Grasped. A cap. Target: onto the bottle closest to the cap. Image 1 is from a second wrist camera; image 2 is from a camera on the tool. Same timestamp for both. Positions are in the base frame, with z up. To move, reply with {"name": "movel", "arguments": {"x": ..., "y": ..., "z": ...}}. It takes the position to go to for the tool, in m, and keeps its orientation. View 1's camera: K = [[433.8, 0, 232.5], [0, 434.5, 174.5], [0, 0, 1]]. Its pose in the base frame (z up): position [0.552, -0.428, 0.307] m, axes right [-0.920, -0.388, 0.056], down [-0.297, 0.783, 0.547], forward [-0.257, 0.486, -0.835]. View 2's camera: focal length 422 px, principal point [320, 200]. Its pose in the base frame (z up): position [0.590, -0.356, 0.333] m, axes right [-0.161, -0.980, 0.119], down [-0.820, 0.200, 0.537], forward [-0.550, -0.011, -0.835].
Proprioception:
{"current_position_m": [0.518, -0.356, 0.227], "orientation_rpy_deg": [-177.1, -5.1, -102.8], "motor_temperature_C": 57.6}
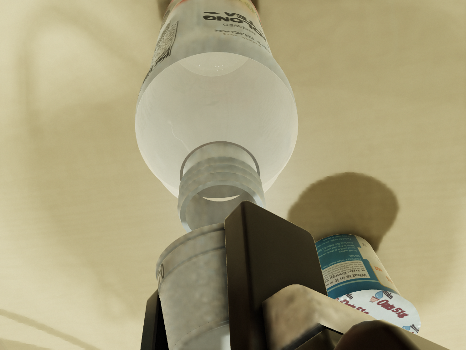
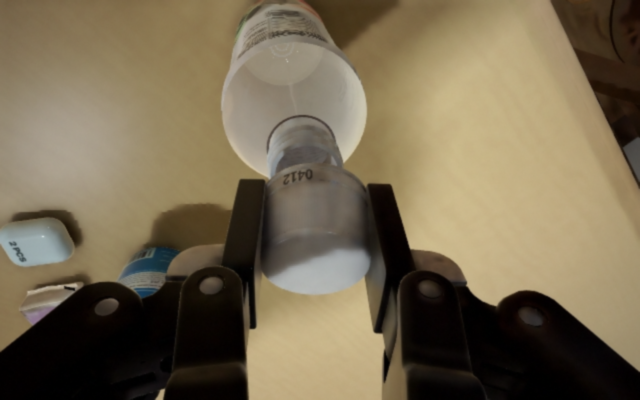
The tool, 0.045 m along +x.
{"name": "movel", "arguments": {"x": 0.563, "y": -0.356, "z": 0.227}}
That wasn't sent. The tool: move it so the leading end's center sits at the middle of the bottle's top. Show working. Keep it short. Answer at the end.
Now at [0.518, -0.356, 0.227]
Move by [-0.002, 0.001, -0.021]
x: 0.518 - 0.002 = 0.516
y: -0.356 + 0.001 = -0.355
z: 0.227 - 0.021 = 0.206
Answer: {"name": "movel", "arguments": {"x": 0.516, "y": -0.355, "z": 0.206}}
